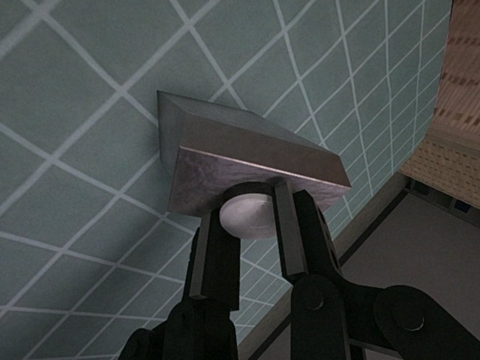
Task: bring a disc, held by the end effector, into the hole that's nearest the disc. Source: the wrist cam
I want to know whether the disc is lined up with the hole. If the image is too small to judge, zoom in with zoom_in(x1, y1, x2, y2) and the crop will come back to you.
zoom_in(190, 150, 310, 270)
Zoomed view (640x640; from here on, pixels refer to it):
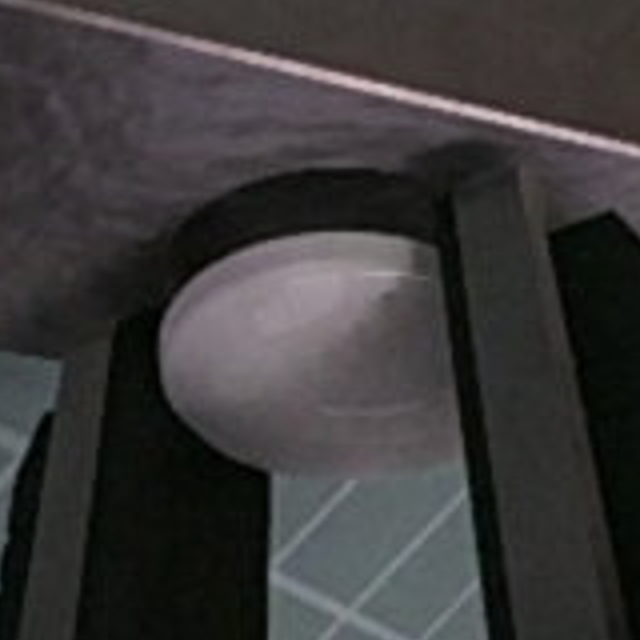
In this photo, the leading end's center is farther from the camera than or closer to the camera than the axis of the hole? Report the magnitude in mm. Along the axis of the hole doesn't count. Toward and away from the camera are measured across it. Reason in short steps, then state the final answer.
Leading end at [341, 304], hole at [334, 277]
Gap along the axis ≈ 4.5 mm
Pushed straight in, it lands at [339, 260]
Its miss has a component of 17.5 px closer to the camera
Scale that way ≈ 6.64 px/mm
Offset = 17.5 / 6.64 = 2.6 mm
Answer: closer, 2.6 mm
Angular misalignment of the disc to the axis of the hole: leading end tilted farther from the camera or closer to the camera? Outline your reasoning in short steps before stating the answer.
Leading end at [341, 304]
10 mm back along its center line: [342, 404]
If it were straight, that would be at [346, 411]
The difference has a component of 6.0 px closer to the camera
At about 6.29 px/mm, that's 6.0 / 6.29 = 1.0 mm
Its back end leans asin(1.0 / 10) = 6° that way, so its leading end points farther from the camera
Answer: farther
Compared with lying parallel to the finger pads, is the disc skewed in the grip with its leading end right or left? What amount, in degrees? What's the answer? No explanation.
0°
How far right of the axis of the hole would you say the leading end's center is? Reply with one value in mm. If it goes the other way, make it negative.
0.5
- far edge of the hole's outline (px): [338, 367]
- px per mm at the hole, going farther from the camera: 6.5
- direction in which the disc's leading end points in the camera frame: [0.03, -0.70, 0.71]
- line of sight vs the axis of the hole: 55°
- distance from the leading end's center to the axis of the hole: 2.7 mm
